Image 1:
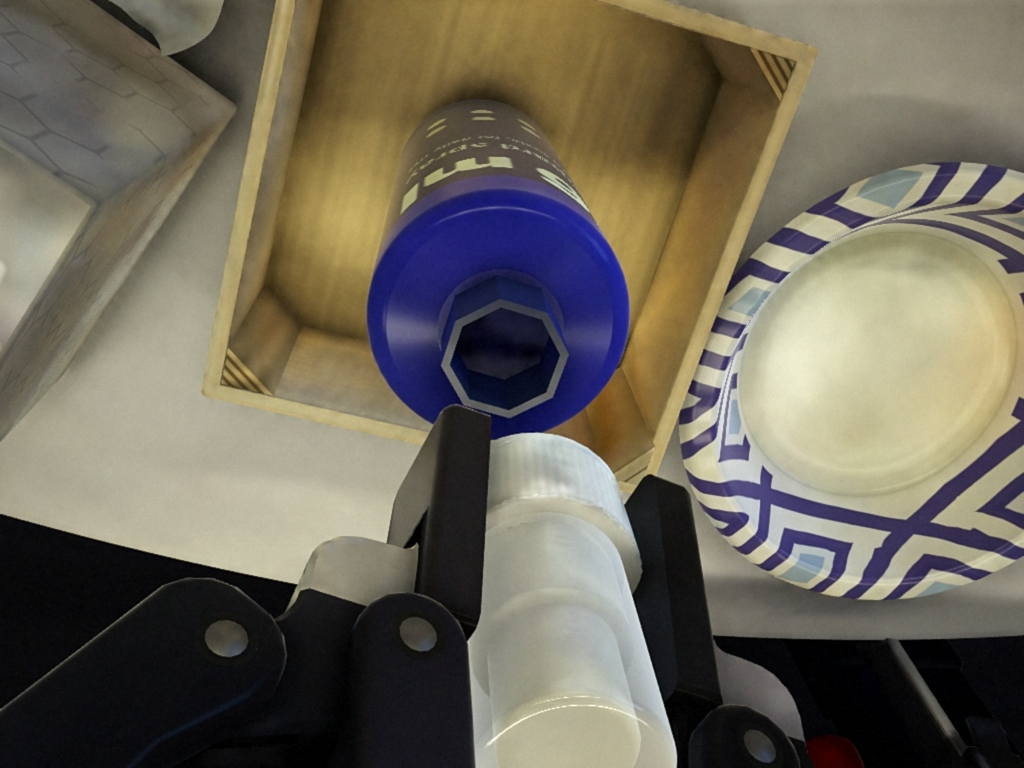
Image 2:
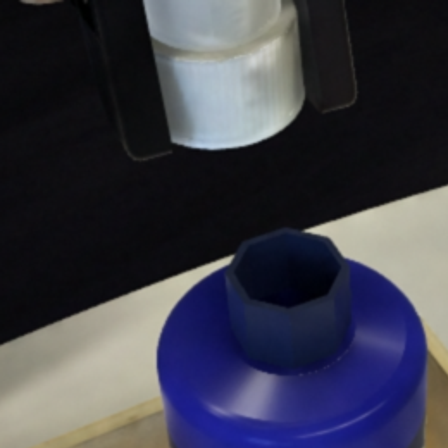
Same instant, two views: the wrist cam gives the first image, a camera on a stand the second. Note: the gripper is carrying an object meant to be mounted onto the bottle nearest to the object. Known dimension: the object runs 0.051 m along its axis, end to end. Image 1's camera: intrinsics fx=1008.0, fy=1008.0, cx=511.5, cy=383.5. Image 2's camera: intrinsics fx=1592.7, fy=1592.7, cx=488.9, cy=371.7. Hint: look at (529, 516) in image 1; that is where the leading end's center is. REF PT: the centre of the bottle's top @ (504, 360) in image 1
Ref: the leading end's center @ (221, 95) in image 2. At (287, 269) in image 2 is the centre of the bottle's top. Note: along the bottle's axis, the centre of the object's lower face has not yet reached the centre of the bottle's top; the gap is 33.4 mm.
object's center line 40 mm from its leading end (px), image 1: (560, 704)
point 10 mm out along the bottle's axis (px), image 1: (507, 382)
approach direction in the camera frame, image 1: [-0.06, -0.39, 0.92]
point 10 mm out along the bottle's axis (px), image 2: (285, 228)
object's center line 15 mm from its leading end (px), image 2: (211, 20)
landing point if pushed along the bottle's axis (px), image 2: (235, 242)
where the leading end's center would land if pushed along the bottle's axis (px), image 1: (515, 421)
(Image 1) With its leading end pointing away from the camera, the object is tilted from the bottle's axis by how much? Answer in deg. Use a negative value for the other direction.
-1
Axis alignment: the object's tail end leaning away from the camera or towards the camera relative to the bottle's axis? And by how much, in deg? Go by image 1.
away, 1°
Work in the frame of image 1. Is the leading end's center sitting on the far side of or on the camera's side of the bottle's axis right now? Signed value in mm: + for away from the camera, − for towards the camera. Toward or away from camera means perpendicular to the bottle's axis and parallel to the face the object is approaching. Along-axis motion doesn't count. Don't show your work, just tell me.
+11.9
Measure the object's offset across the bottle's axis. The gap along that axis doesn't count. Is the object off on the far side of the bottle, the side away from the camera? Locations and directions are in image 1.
Yes
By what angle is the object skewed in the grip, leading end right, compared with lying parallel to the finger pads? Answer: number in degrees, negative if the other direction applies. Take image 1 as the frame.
0
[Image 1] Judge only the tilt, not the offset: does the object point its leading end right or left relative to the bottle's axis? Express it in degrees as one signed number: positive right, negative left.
-1
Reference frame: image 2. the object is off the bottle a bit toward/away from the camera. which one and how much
away, 7.9 mm
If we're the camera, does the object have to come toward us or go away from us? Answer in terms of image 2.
toward us
